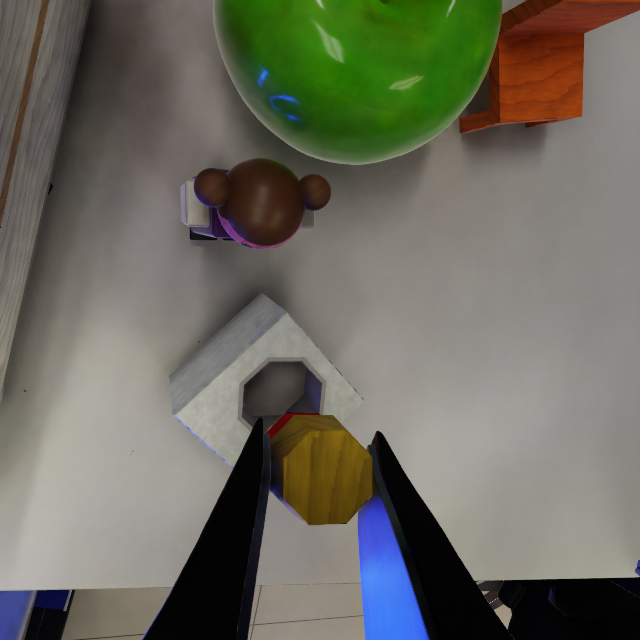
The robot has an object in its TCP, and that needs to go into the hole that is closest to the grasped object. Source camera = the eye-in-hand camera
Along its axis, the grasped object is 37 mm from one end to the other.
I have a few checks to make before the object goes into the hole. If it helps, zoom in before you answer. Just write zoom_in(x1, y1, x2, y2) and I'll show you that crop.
zoom_in(130, 260, 510, 640)
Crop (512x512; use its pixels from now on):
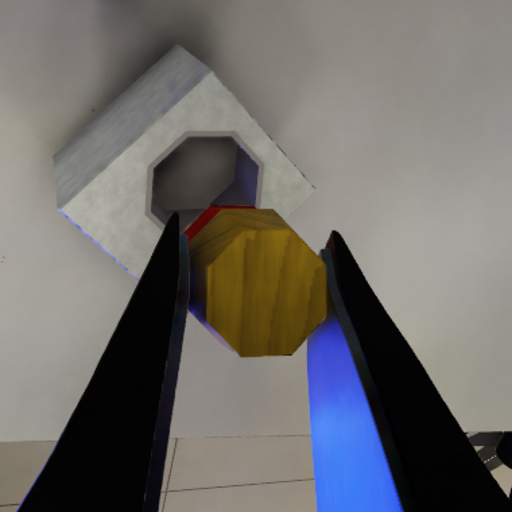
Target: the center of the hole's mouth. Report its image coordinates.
[205, 188]
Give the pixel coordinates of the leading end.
[228, 258]
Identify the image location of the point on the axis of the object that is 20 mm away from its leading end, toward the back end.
[246, 273]
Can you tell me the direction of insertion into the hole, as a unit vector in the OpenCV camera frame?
[-0.32, -0.21, 0.93]
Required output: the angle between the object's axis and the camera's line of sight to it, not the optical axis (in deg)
12°
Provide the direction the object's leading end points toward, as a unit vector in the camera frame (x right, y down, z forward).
[-0.20, 0.13, 0.97]
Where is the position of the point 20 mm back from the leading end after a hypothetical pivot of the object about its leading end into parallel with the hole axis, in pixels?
[260, 310]
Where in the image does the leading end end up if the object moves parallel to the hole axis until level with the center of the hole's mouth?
[191, 196]
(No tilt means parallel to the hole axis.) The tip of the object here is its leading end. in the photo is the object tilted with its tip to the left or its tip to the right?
right
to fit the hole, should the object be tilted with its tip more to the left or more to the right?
left
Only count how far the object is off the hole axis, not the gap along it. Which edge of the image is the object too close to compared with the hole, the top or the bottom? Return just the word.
bottom
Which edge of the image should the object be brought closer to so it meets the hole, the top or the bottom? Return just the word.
top
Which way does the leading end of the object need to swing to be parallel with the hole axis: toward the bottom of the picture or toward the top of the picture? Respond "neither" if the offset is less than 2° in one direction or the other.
up
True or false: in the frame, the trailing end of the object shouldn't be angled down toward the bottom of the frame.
False
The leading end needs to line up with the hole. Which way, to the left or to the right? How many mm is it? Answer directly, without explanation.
right, 4 mm
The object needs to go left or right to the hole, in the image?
Right
